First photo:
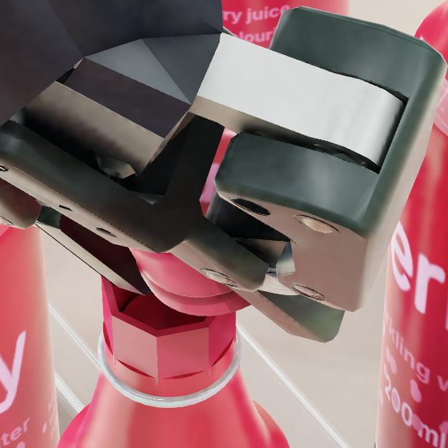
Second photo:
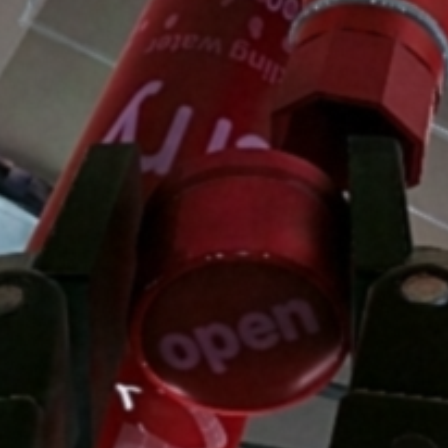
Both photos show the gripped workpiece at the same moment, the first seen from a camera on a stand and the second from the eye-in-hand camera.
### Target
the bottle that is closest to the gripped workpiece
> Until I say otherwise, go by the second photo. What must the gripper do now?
Tilt the gripped workpiece's rear end 10.4 deg left and 15.4 deg away from the camera, pivoting on its leading end. Move the gripped workpiece 9.8 mm right and 3.4 mm towards the camera. Then slide it straight on.
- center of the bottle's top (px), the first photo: (168, 283)
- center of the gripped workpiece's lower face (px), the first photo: (222, 243)
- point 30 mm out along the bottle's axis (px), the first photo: (164, 171)
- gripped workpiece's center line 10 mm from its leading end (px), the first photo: (204, 210)
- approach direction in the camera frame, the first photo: [0.02, 0.64, 0.76]
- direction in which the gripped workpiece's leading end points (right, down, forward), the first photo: [0.33, 0.55, 0.77]
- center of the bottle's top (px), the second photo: (345, 148)
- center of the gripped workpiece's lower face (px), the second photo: (247, 234)
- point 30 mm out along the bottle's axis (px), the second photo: (295, 342)
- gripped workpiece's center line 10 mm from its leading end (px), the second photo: (244, 291)
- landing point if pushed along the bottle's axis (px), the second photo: (277, 143)
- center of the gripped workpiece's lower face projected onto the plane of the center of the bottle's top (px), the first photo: (222, 300)
